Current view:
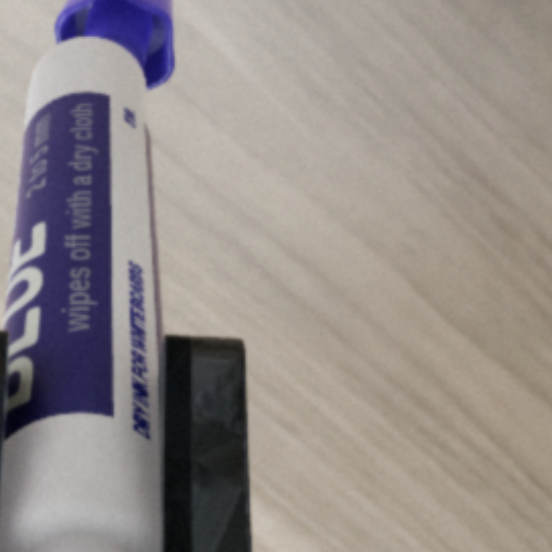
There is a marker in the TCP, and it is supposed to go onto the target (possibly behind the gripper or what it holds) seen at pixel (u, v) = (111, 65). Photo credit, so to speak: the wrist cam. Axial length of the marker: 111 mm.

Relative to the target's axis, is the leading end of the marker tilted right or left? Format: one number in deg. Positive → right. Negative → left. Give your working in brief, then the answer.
Leading end at (88, 88)
50 mm back along its center line: (84, 292)
If it were straight, that would be at (38, 292)
The difference has a component of 44.3 px right
At about 8.78 px/mm, that's 44.3 / 8.78 = 5.0 mm
Its rear end leans asin(5.0 / 50) = 6° that way, so its leading end points left
Answer: -6
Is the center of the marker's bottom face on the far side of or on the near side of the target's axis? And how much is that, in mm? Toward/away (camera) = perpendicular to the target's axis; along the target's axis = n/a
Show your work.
Leading end at (88, 88), target at (111, 65)
Gap along the axis ≈ 7.4 mm
Pushed straight on, it lands at (93, 65)
Its miss has a component of 4.7 px to the far side
Scale that way ≈ 5.88 px/mm
Offset = 4.7 / 5.88 = 0.8 mm
Answer: 0.8 mm to the far side
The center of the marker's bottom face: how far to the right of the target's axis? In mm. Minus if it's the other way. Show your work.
Leading end at (88, 88), target at (111, 65)
Gap along the axis ≈ 7.4 mm
Pushed straight on, it lands at (93, 65)
Its miss has a component of 16.6 px left
Scale that way ≈ 6.62 px/mm
Offset = 16.6 / 6.62 = 2.5 mm
Answer: -2.5
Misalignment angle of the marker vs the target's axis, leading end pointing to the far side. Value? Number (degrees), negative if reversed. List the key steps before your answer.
Leading end at (88, 88)
50 mm back along its center line: (84, 292)
If it were straight, that would be at (38, 292)
The difference has a component of 8.5 px to the near side
At about 7.01 px/mm, that's 8.5 / 7.01 = 1.2 mm
Its rear end leans asin(1.2 / 50) = 1° that way, so its leading end points to the far side
Answer: 1
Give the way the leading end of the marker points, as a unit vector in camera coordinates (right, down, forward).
[-0.02, -0.51, 0.86]
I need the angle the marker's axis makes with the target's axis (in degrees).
6
